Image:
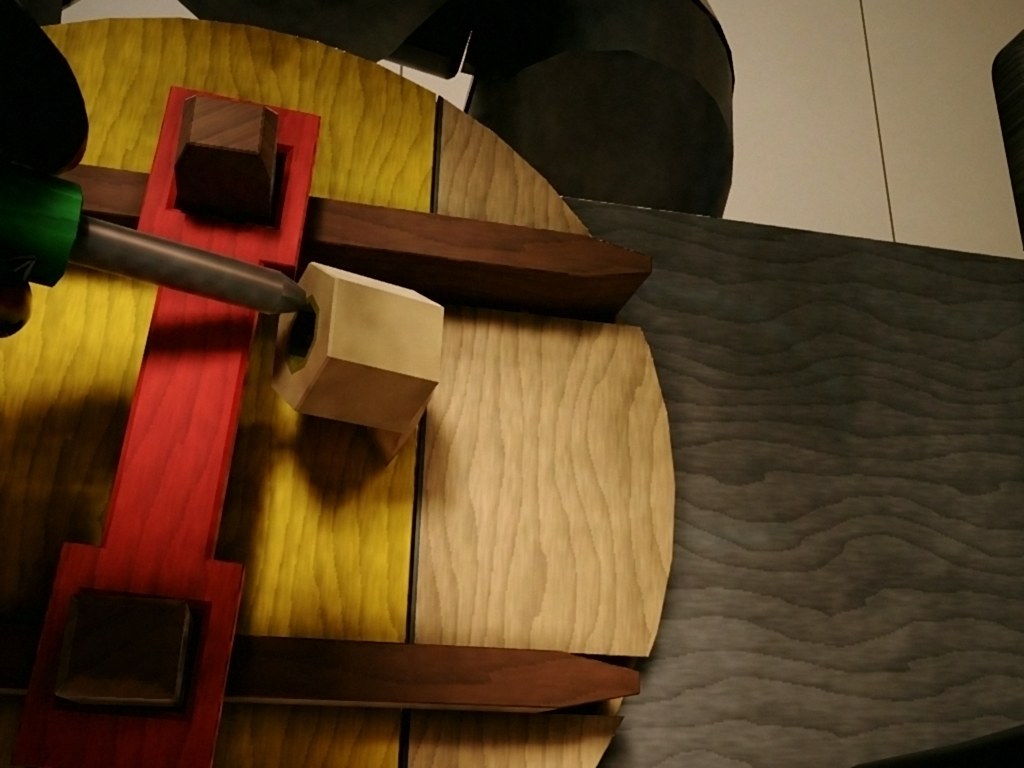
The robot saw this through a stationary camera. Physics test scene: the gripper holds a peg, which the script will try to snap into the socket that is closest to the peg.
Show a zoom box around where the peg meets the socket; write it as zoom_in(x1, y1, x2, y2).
zoom_in(90, 180, 390, 480)
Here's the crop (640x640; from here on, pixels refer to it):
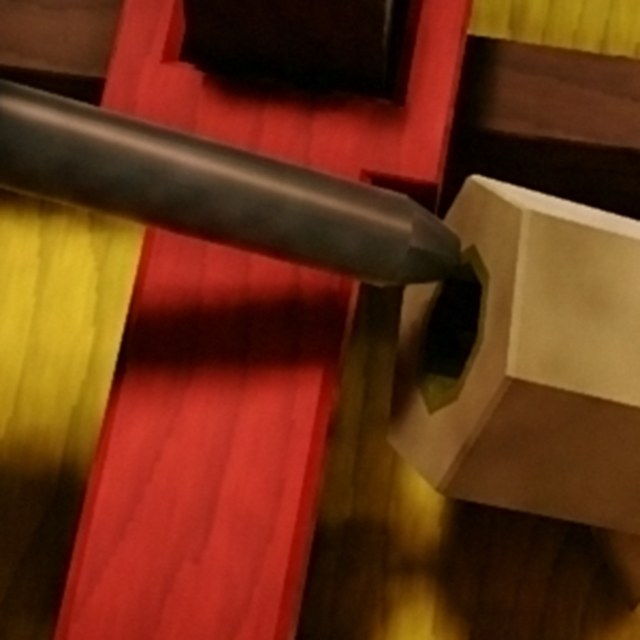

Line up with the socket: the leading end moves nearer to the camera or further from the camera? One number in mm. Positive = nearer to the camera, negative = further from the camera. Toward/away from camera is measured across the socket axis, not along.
-0.6

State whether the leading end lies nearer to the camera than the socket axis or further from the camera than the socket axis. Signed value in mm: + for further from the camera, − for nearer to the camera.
-0.6

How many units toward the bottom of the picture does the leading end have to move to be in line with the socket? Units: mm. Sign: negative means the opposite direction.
+5.7

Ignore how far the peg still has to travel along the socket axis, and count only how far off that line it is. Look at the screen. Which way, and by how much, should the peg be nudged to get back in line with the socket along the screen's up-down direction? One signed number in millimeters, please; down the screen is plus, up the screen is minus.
+5.7 mm

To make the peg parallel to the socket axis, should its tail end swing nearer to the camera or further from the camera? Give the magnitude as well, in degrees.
0.7 degrees further
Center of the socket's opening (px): (451, 329)
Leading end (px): (451, 257)
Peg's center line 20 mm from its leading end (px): (208, 190)
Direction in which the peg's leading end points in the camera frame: [0.81, 0.21, 0.55]
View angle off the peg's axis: 69.0 degrees
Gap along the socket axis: 1.7 mm
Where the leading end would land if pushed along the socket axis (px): (471, 262)
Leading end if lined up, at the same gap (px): (432, 325)
